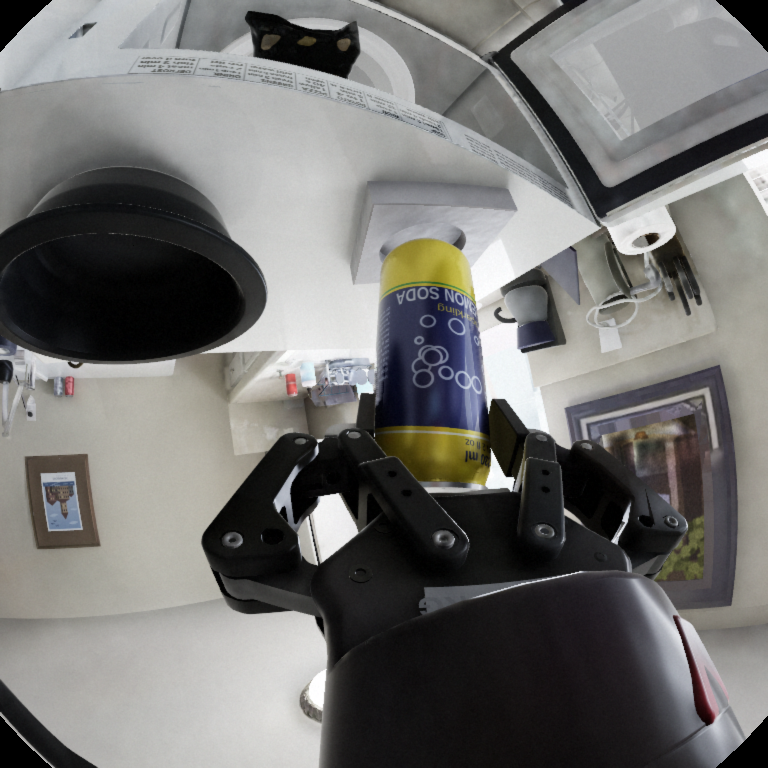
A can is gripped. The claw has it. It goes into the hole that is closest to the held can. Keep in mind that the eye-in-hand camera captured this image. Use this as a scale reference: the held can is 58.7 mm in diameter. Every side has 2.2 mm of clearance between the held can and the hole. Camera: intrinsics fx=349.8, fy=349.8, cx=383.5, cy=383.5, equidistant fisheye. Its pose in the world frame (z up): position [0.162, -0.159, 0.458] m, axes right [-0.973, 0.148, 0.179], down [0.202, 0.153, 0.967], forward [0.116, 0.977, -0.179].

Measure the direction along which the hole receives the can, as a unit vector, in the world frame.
[0.00, 0.00, -1.00]
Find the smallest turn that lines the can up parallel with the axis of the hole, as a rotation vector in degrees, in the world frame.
[-17, -10, 0]
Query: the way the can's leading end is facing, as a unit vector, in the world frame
[-0.17, 0.29, -0.94]
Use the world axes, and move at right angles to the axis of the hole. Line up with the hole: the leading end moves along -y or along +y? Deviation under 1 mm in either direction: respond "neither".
+y
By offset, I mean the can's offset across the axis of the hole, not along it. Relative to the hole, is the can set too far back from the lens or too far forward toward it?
Too far forward toward the lens, 9.7 mm.
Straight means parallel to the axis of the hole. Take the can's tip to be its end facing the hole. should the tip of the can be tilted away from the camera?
no
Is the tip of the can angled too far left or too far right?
Too far right
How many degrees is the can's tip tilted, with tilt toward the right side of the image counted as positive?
8°
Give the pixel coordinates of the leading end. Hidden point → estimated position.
x=425, y=265
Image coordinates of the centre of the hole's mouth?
x=423, y=249
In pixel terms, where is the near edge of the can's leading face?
x=419, y=236
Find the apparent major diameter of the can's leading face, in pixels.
77 px
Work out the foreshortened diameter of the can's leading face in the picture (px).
54 px
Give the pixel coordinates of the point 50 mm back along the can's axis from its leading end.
x=428, y=326
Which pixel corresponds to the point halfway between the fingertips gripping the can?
x=431, y=411
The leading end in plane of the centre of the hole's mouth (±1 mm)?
no
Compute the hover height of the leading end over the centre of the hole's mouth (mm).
18.8 mm
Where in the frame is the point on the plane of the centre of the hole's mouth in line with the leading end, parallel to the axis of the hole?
x=419, y=242
